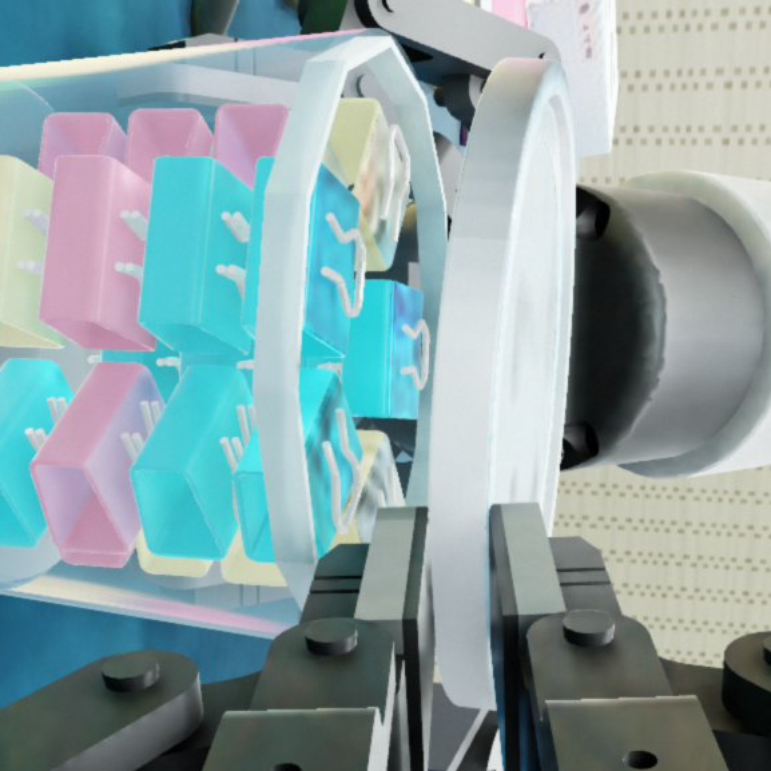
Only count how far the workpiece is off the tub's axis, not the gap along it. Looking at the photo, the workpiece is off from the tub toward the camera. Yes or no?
No
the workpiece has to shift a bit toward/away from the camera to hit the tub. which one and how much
toward, 6.5 mm
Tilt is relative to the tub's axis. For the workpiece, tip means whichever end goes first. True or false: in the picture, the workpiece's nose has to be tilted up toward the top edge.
False
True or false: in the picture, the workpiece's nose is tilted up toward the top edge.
True
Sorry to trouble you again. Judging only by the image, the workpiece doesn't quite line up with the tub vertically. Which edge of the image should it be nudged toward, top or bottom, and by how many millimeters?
Top, 5.8 mm
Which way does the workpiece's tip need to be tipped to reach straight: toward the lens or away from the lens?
Away from the lens, by 2°.
